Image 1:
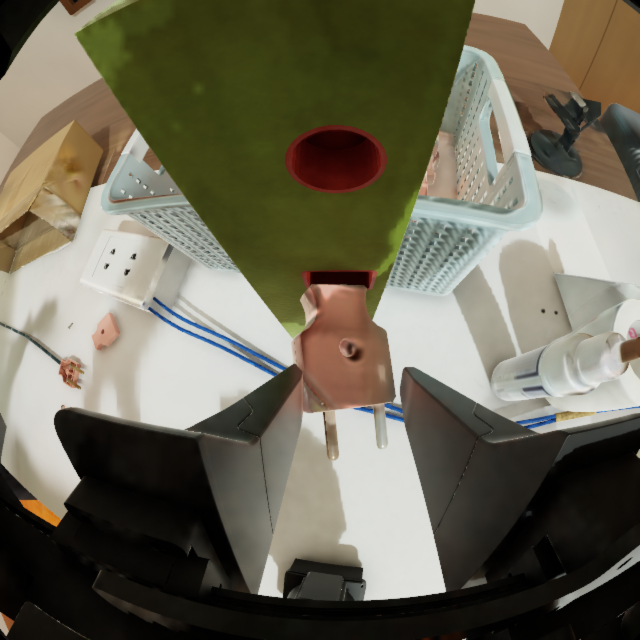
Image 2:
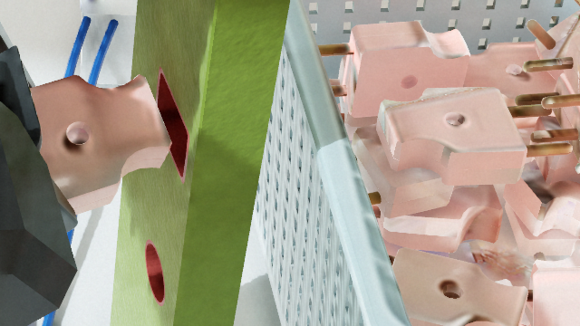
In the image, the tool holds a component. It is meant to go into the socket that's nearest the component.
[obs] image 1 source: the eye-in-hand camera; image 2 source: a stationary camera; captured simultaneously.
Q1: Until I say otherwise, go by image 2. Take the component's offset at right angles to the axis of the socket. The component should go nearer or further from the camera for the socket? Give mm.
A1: Nearer, 2 mm.
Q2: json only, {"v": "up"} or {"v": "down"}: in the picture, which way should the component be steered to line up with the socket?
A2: {"v": "down"}
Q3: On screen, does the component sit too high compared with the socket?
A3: Yes
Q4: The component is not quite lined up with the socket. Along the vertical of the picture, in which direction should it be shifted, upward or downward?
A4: Downward
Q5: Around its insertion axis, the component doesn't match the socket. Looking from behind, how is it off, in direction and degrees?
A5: Clockwise by 20.2°
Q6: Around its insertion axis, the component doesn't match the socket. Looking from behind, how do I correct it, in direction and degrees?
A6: Counter-clockwise by 20.2°
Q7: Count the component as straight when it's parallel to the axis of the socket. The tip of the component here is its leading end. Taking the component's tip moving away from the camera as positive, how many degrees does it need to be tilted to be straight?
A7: -4.8°
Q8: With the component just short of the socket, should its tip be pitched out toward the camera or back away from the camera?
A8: Out toward the camera
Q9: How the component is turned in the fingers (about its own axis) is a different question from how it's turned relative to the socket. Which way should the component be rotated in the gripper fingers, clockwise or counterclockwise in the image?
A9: Counterclockwise
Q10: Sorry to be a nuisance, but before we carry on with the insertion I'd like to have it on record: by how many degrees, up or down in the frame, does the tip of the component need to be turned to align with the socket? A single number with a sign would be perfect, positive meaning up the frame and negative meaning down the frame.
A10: -5.0°
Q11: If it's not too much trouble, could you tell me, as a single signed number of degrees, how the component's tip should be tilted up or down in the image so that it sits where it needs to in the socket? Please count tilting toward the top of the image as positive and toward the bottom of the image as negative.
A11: -5.0°
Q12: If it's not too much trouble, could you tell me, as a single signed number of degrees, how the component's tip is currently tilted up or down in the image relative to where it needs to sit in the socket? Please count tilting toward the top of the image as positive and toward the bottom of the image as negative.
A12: +5.0°
